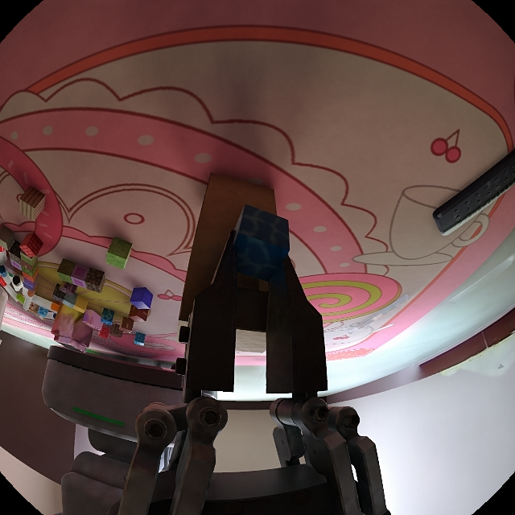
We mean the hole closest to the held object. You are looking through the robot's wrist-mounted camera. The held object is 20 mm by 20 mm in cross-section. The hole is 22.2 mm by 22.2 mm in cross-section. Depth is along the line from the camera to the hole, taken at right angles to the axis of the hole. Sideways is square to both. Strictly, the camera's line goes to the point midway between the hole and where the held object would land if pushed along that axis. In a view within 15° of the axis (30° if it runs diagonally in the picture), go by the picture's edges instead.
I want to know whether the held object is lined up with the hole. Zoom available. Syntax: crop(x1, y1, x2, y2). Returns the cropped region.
crop(180, 210, 300, 330)
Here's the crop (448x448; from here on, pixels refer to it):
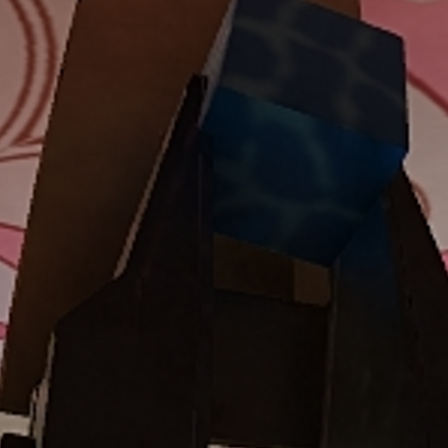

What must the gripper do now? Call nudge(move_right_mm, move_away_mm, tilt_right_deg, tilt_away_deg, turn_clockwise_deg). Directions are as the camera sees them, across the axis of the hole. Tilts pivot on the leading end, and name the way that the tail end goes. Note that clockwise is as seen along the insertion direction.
nudge(0.2, -0.1, 1, -5, -7)

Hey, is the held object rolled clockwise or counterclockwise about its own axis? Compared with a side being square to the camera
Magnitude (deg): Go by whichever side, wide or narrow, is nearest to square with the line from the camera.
13 degrees counterclockwise

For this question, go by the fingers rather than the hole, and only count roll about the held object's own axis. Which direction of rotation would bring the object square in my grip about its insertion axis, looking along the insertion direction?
Counterclockwise

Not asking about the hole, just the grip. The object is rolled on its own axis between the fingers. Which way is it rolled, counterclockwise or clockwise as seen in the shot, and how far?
Clockwise, 8°
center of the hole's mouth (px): x=242, y=213
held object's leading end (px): x=256, y=183
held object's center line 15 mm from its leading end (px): x=304, y=91
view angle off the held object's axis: 47 degrees
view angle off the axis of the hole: 39 degrees
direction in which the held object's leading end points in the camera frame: [-0.36, 0.65, 0.67]
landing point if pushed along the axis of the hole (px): x=241, y=212
